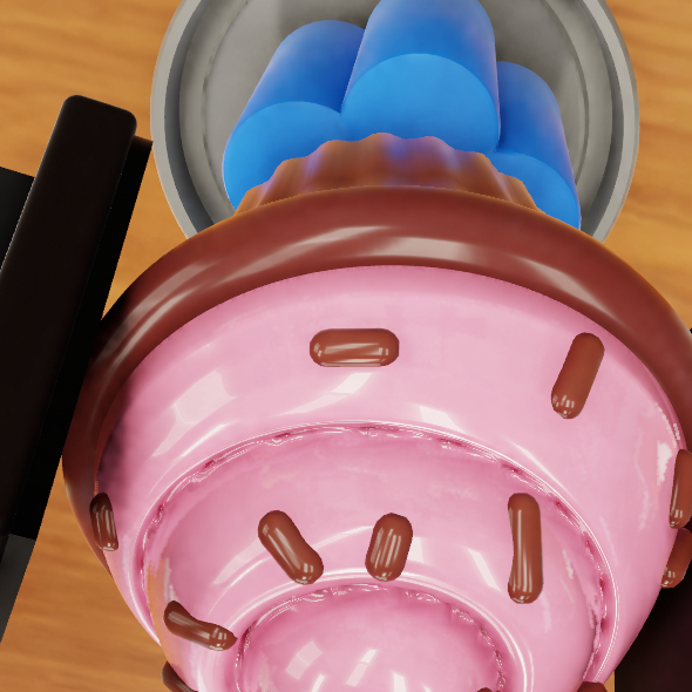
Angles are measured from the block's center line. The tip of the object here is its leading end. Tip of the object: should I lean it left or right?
Right.
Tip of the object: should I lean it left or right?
Right.
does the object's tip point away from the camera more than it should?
no
